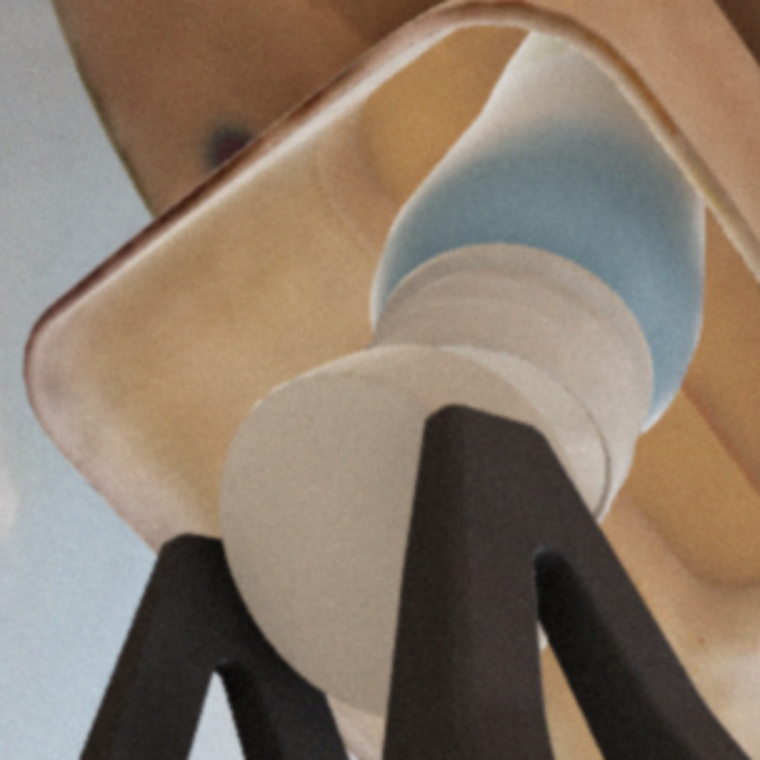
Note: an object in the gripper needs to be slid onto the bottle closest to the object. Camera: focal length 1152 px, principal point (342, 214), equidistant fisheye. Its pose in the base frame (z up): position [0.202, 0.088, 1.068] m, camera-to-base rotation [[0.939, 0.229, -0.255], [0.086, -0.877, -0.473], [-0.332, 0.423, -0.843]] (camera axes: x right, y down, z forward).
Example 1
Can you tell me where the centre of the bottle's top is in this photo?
(475, 462)

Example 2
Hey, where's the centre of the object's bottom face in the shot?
(427, 514)

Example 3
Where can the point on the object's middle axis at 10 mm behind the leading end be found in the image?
(379, 544)

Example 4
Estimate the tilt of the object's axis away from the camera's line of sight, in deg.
38.5°

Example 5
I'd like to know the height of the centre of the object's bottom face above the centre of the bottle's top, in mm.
9.0 mm

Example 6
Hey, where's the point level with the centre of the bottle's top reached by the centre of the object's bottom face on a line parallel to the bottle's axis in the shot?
(448, 467)

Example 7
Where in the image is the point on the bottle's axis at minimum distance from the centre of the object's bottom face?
(456, 508)

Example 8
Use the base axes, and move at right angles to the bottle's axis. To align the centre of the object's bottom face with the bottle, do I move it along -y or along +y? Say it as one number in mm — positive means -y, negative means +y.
-2.0

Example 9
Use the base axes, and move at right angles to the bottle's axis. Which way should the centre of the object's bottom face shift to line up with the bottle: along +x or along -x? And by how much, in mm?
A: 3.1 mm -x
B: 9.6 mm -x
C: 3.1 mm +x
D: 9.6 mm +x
C

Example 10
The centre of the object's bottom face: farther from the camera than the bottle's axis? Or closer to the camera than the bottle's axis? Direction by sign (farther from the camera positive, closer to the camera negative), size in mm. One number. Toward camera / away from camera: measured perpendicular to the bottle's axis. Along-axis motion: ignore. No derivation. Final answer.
2.4

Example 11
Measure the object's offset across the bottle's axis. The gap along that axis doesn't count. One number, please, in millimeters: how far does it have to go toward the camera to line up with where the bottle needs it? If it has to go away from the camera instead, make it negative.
+2.4 mm

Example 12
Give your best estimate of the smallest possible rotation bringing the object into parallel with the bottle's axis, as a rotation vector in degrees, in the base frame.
[13, 18, 0]

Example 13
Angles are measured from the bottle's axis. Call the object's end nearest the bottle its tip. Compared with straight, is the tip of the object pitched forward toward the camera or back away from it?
The tip is pitched back away from the camera.

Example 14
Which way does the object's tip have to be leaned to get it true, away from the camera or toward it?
Toward

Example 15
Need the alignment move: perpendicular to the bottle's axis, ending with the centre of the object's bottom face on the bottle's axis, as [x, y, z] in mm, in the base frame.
[3.1, 2.0, 0.0]

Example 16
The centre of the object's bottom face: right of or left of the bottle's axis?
Left

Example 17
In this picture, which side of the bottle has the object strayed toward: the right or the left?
It has strayed toward the left.

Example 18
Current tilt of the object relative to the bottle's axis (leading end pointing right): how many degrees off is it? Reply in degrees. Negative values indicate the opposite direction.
20.0

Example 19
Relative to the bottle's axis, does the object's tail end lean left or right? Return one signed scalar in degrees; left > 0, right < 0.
20.0
